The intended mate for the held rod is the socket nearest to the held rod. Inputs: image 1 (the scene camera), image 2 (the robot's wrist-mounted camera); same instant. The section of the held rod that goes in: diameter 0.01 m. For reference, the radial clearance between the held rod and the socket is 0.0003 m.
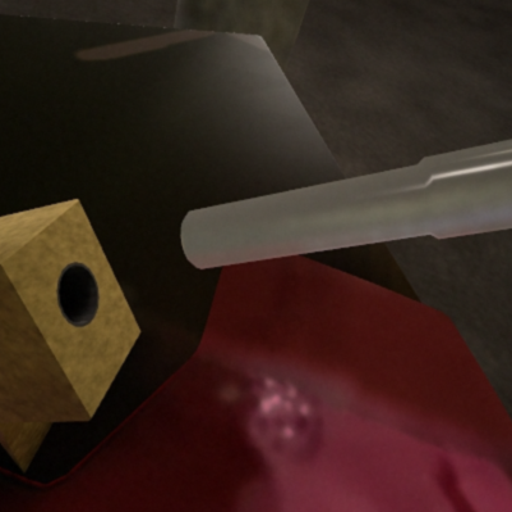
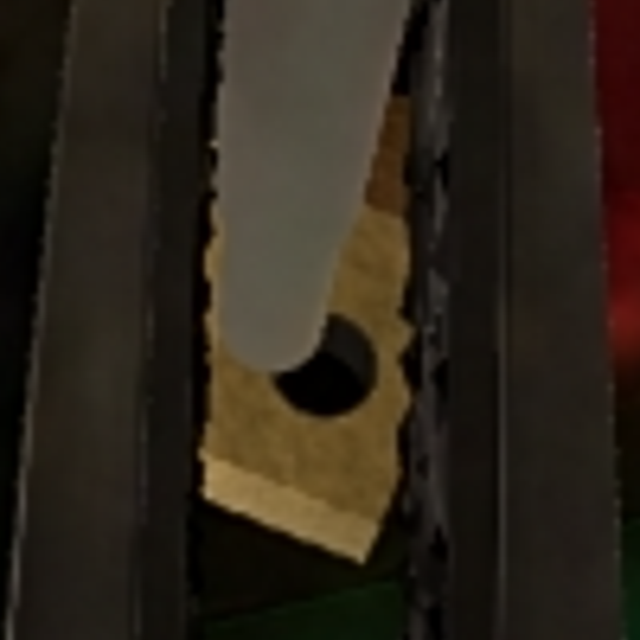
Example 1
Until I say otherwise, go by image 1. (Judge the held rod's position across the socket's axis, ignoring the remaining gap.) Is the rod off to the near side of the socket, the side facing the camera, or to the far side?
far
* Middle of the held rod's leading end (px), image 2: [270, 324]
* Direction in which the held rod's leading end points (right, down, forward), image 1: [-0.92, 0.16, 0.35]
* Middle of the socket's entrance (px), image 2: [324, 365]
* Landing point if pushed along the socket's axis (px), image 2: [262, 382]
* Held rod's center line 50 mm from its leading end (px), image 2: [296, 137]
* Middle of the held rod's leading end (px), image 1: [191, 240]
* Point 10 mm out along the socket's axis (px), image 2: [330, 340]
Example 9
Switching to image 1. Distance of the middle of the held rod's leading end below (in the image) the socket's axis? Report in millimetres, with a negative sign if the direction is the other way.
-6.1
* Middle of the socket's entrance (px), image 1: [79, 294]
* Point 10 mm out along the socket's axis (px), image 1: [126, 287]
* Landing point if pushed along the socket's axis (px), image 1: [83, 259]
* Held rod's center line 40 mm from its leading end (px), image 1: [453, 194]
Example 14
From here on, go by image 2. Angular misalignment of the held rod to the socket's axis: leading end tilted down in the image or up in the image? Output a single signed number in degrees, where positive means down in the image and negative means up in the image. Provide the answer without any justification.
0
